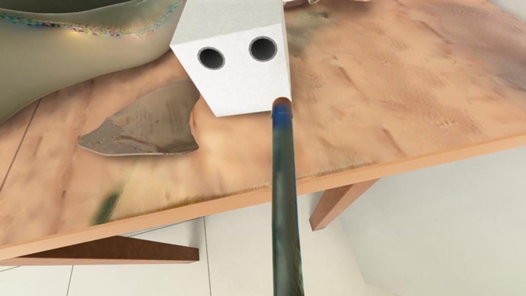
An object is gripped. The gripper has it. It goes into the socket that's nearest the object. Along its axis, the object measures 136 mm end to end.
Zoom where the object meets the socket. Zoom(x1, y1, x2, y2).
zoom(200, 0, 360, 160)
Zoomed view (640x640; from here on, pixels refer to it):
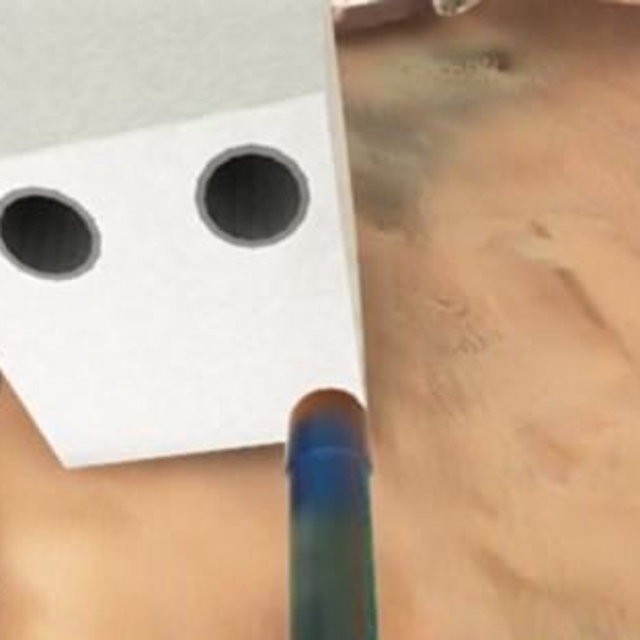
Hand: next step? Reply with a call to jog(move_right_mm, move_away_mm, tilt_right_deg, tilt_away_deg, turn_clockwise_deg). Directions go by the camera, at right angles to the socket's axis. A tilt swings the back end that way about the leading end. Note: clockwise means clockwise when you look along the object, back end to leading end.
jog(-8.4, -2.1, 0, 0, 0)
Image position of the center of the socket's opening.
[252, 199]
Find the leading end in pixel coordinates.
[327, 407]
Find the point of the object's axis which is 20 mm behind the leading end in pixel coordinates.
[332, 571]
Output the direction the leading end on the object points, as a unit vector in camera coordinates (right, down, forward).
[0.02, -0.87, 0.49]
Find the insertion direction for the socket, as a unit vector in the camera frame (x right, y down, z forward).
[0.02, -0.87, 0.49]
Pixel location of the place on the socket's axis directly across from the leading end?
[246, 393]
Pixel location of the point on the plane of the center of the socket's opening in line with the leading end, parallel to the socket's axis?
[320, 213]
